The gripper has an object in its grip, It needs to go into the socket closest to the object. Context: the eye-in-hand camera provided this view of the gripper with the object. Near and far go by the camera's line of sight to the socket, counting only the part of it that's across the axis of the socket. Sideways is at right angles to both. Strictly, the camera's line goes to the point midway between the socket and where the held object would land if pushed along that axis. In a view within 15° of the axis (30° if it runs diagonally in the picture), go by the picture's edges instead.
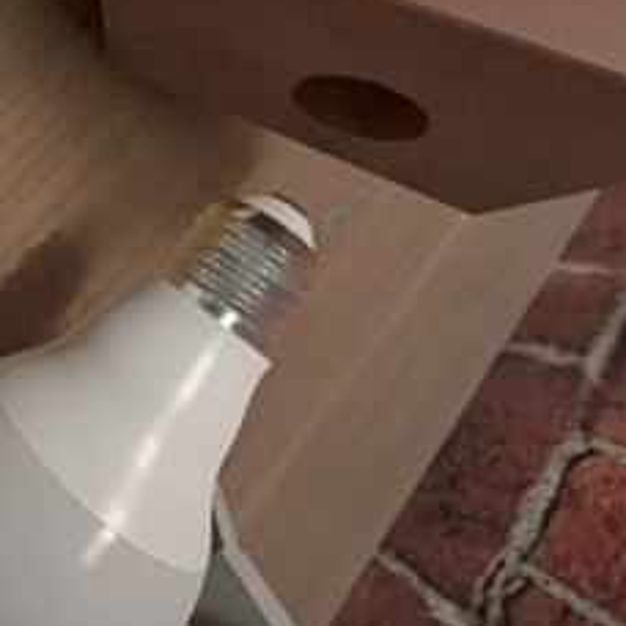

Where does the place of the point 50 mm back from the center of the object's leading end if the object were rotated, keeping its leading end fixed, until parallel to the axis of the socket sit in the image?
(178, 431)
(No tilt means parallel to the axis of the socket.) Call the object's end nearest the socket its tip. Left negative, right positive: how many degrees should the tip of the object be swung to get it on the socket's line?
-11°
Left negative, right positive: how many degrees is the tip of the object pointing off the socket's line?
11°
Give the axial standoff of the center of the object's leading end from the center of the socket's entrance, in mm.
24.3 mm
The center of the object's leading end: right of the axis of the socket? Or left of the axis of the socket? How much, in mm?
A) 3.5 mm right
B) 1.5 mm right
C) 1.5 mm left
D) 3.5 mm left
D
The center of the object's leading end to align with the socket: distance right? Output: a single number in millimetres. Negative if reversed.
3.5
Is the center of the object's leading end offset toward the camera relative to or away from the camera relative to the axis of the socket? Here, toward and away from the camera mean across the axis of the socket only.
Toward
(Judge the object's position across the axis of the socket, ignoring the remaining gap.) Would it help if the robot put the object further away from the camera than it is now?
Yes
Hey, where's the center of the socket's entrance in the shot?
(356, 109)
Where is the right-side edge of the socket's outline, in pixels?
(427, 131)
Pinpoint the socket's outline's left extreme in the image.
(291, 89)
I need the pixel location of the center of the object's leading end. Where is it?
(290, 202)
